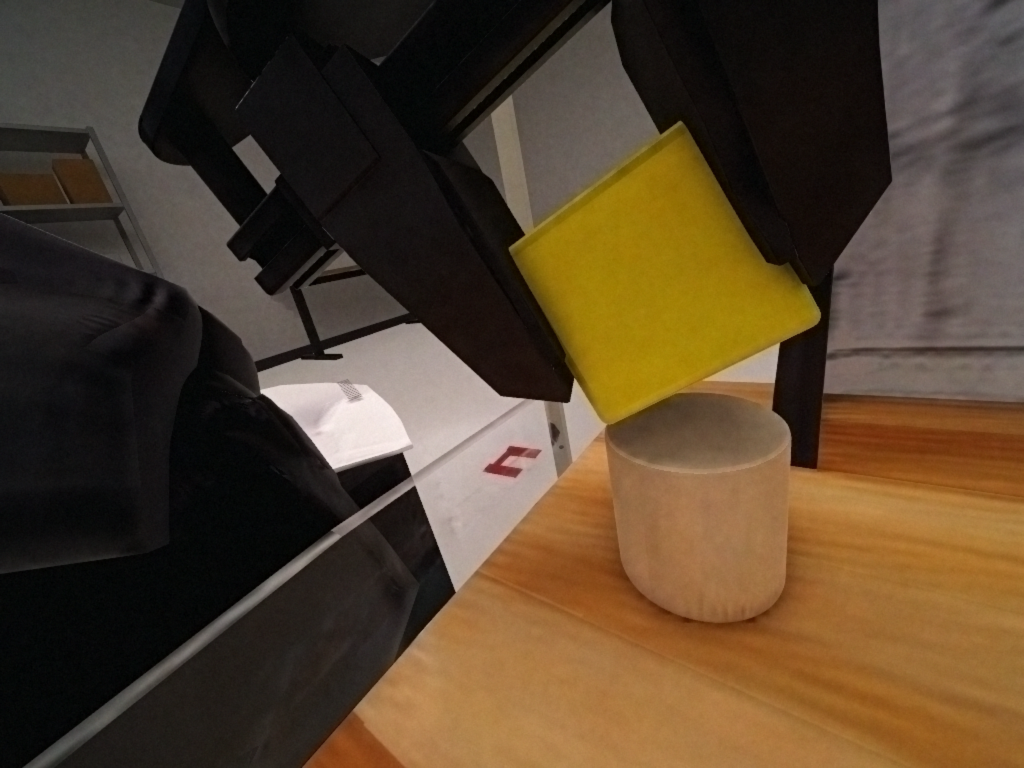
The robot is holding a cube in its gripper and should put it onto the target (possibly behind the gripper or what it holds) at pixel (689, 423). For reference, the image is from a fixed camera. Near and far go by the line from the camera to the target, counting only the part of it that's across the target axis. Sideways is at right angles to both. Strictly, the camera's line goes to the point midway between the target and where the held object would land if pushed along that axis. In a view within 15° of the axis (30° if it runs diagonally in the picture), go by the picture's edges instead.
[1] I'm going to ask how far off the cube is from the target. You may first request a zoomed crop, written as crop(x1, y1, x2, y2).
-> crop(520, 140, 980, 600)
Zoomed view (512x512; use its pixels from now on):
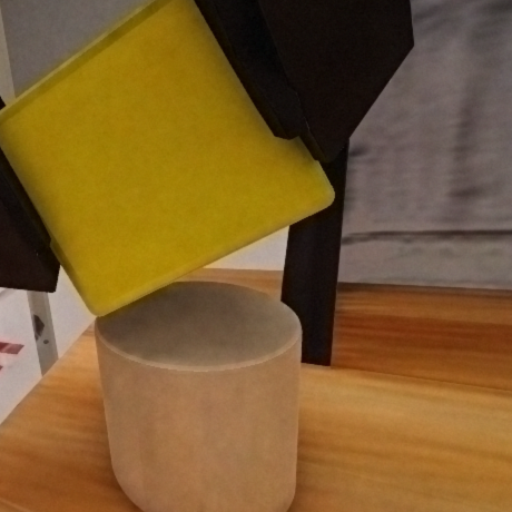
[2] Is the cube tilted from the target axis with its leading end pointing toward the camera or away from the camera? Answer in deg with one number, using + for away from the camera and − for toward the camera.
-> -3
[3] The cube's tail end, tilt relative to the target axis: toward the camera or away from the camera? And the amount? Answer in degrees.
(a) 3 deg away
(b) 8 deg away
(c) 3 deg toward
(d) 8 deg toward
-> a
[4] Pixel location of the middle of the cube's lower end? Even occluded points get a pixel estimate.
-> (186, 243)
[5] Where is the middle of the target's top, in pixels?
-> (188, 315)
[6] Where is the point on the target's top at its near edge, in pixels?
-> (190, 368)
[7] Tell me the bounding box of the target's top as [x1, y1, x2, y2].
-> [93, 278, 301, 367]
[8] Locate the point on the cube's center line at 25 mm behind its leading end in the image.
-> (99, 94)
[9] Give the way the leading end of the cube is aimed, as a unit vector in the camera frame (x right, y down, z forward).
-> [0.53, 0.84, 0.09]
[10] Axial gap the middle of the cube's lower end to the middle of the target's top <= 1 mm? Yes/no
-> no
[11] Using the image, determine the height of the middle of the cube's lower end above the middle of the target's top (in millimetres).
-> 11.6 mm
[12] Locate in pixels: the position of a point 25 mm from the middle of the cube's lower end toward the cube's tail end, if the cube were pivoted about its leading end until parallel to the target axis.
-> (176, 59)
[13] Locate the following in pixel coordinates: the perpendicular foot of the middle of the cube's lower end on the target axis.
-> (184, 244)
